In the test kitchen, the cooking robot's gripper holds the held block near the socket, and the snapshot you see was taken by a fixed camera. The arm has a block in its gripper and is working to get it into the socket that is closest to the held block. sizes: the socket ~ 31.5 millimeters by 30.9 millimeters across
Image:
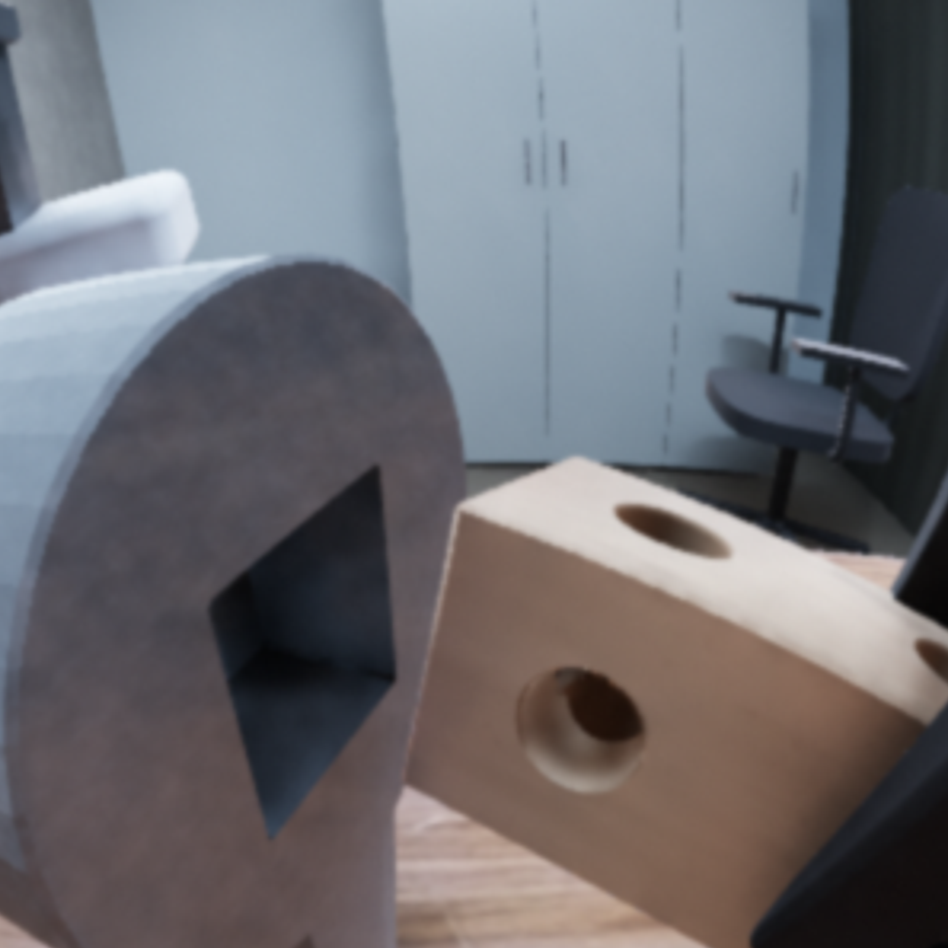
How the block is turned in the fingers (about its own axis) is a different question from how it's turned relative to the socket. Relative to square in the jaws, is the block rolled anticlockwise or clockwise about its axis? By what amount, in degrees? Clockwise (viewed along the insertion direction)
13° clockwise
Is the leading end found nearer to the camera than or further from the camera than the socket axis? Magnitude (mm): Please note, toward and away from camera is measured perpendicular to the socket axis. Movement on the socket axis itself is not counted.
4 mm further
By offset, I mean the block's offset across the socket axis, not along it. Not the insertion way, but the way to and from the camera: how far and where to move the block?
4 mm closer to the camera
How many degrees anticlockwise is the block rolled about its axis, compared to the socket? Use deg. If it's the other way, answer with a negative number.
-11
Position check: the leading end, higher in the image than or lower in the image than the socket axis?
Higher
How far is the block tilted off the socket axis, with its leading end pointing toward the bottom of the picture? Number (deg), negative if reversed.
-9
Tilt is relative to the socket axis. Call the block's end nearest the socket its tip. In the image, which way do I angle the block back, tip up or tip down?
Tip down
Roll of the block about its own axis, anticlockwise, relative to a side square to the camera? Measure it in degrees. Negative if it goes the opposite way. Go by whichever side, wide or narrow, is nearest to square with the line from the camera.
+27
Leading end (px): x=492, y=607
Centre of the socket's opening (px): x=324, y=650
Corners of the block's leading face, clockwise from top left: x=454, y=500, x=573, y=453, x=515, y=674, x=397, y=785
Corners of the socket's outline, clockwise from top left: x=206, y=603, x=379, y=461, x=396, y=680, x=270, y=843
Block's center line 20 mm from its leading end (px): x=669, y=687
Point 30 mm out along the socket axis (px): x=595, y=726
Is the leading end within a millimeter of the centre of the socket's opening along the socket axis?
No
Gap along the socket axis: 16 mm
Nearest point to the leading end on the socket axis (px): x=460, y=687
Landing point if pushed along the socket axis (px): x=359, y=577
